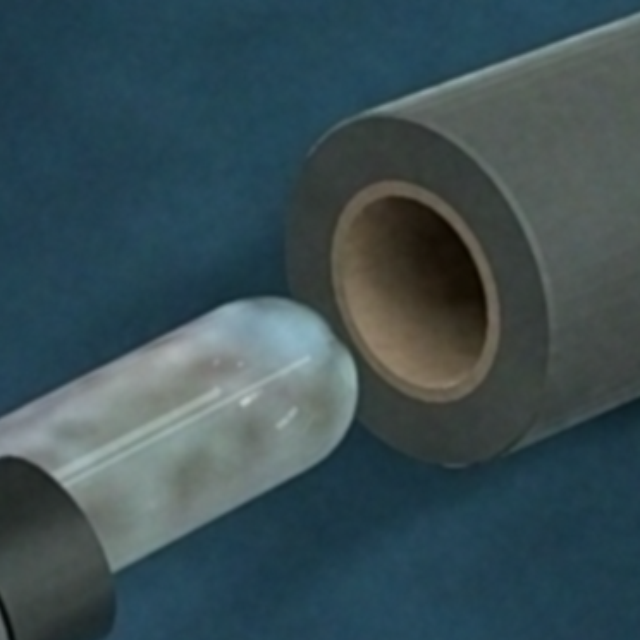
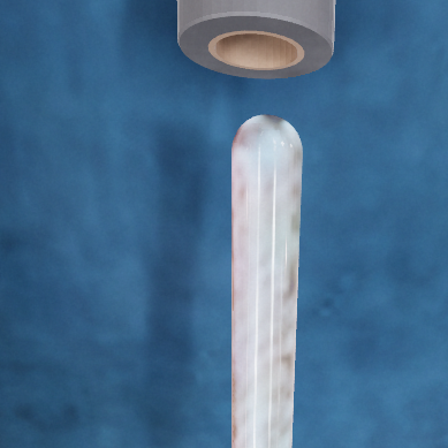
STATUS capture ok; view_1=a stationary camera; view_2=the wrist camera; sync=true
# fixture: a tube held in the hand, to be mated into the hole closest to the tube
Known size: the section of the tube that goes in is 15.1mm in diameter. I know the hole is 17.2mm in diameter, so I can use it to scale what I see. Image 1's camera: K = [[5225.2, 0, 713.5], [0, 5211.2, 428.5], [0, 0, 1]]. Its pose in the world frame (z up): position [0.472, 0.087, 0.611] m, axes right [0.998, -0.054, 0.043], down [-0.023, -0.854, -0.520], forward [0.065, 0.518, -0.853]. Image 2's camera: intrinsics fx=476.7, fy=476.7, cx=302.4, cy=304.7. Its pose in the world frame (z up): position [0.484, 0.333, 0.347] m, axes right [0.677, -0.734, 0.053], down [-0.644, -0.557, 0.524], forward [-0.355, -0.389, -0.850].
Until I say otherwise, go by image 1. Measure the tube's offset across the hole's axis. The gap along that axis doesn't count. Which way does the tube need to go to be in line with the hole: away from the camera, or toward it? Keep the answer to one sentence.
It needs to go away from the camera.

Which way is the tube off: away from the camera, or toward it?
toward

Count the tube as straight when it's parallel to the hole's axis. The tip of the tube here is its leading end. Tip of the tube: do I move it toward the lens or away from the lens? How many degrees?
Away from the lens, 7°

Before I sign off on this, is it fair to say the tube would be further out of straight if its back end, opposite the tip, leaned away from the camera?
Yes
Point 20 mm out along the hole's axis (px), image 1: (248, 358)
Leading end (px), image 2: (268, 114)
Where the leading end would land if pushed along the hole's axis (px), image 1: (433, 311)
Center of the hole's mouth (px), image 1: (414, 292)
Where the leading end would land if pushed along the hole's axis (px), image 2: (269, 53)
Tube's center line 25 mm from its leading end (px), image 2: (265, 233)
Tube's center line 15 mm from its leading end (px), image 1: (198, 422)
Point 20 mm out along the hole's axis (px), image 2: (255, 151)

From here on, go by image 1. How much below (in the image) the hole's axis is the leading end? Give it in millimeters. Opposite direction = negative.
2.2

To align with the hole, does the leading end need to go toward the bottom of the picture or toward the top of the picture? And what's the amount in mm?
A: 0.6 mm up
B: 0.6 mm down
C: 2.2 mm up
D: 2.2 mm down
C

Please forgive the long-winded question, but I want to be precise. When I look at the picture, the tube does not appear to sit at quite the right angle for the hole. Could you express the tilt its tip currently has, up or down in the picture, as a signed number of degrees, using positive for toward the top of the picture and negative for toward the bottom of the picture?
+5°

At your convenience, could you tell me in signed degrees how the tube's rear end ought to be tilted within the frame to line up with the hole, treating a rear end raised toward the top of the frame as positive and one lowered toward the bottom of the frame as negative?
+5°
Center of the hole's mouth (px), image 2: (256, 52)
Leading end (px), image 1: (333, 352)
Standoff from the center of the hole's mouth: 12.3 mm
